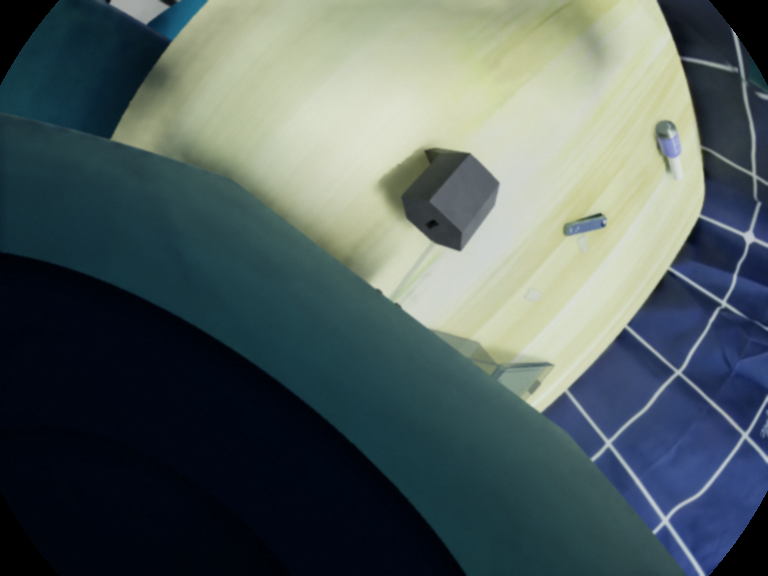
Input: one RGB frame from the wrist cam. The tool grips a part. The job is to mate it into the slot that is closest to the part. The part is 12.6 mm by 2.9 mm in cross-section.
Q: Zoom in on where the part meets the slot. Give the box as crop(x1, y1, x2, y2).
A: crop(360, 190, 480, 310)
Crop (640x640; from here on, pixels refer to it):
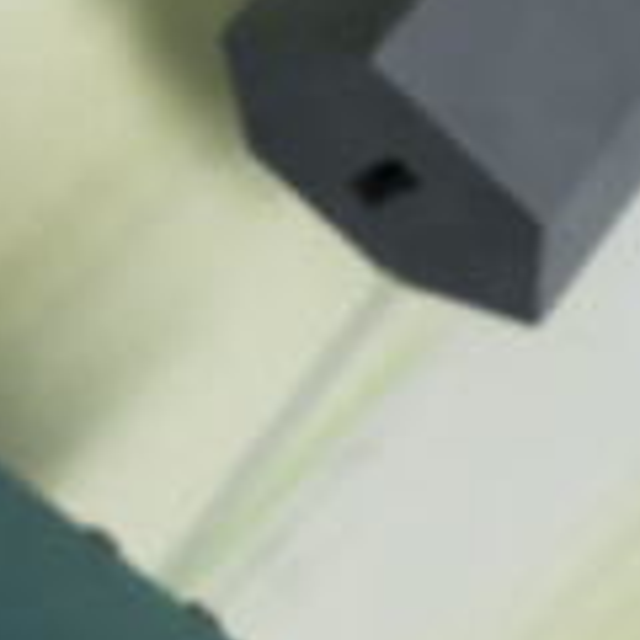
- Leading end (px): [388, 284]
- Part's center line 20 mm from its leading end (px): [267, 444]
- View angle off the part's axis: 78°
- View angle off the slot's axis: 67°
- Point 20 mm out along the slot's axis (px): [262, 329]
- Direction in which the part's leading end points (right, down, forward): [0.61, -0.79, 0.00]

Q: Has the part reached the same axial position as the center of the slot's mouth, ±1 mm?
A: No
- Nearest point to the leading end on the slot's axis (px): [334, 241]
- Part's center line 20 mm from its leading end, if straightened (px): [266, 437]
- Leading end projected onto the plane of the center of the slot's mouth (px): [434, 226]

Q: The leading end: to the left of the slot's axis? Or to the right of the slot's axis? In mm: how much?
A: Right, 6.9 mm

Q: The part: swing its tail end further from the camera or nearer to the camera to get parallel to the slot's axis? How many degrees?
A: Nearer, 8°
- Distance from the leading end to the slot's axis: 6.9 mm
